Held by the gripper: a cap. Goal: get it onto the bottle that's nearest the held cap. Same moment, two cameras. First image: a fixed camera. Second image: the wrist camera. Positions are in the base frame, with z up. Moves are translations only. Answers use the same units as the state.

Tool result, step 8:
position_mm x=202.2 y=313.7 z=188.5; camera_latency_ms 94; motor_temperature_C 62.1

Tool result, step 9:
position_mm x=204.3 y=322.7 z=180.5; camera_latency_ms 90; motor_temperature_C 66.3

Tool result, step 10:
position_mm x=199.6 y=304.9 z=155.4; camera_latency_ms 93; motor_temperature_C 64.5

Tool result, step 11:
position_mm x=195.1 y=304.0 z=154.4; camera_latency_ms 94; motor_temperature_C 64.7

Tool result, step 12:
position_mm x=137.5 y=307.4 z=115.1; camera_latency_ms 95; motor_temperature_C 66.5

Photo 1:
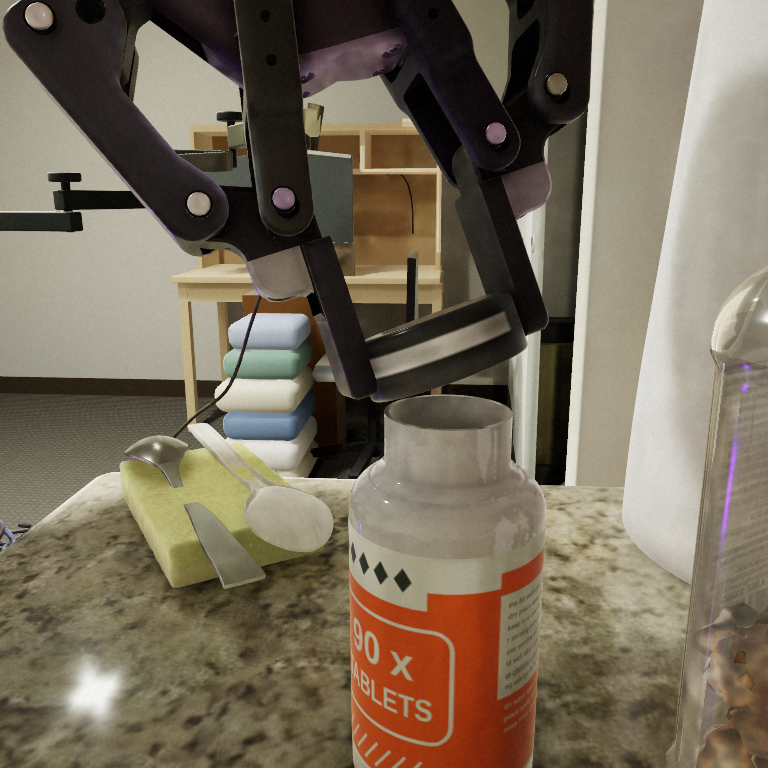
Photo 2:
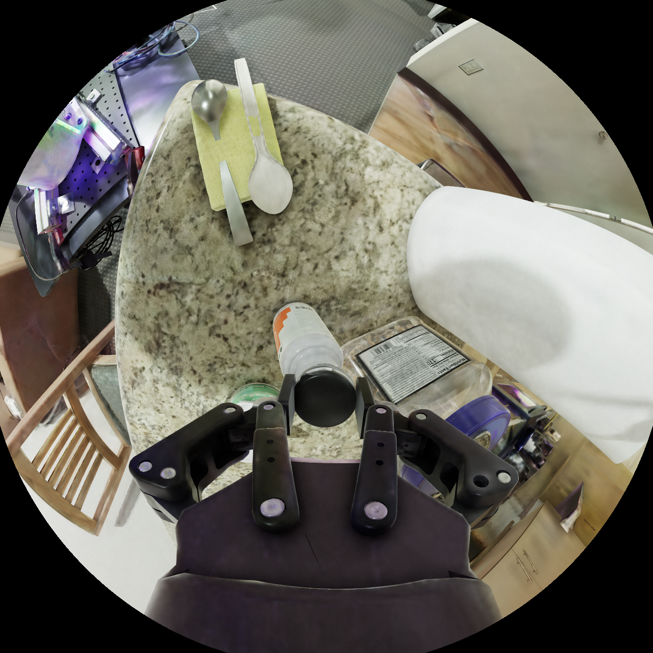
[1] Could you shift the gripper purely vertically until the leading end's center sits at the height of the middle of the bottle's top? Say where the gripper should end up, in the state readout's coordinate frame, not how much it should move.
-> x=137.5 y=307.4 z=105.3
